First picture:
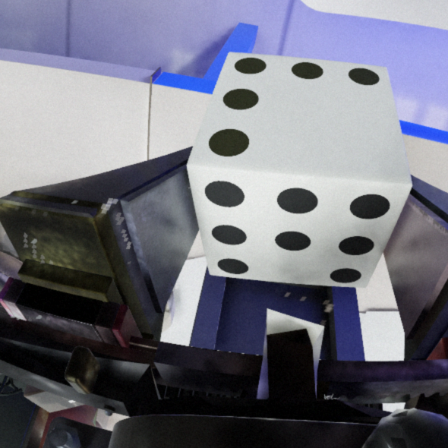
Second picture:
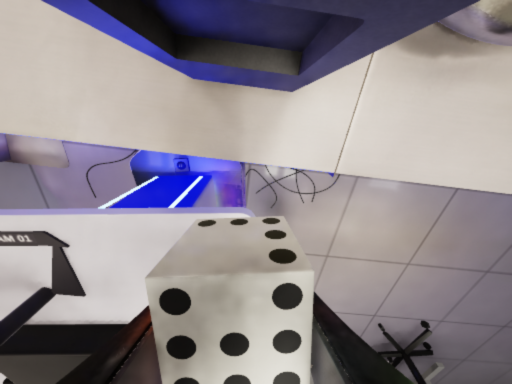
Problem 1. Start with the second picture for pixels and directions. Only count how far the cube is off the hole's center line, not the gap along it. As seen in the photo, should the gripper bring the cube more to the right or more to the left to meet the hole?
It should bring it more to the left.
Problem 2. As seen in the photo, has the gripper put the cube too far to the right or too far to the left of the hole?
It has put it too far to the right.
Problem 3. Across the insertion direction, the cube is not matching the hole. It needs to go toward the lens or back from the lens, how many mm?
Back from the lens, 9.5 mm.
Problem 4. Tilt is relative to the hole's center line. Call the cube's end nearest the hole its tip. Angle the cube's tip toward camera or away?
toward
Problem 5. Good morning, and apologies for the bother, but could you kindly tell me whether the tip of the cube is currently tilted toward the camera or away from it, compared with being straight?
Away
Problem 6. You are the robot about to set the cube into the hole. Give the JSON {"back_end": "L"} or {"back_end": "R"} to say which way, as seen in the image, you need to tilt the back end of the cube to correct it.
{"back_end": "L"}
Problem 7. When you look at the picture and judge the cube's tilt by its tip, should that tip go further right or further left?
The tip should go further right.
